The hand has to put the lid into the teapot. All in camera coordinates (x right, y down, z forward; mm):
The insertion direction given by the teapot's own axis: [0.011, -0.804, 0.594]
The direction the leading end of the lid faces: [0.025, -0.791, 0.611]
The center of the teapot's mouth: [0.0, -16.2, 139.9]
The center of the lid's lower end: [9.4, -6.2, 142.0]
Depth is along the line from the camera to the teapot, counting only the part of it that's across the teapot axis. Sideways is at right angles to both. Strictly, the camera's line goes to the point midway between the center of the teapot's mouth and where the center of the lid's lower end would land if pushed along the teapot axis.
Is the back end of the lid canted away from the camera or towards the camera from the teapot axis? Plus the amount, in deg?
1.2° towards

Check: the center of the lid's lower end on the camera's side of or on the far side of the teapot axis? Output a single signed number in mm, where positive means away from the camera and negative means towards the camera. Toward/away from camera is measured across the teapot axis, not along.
8.0

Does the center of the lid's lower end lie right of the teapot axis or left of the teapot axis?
Right

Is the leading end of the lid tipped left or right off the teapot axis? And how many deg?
0.8° right
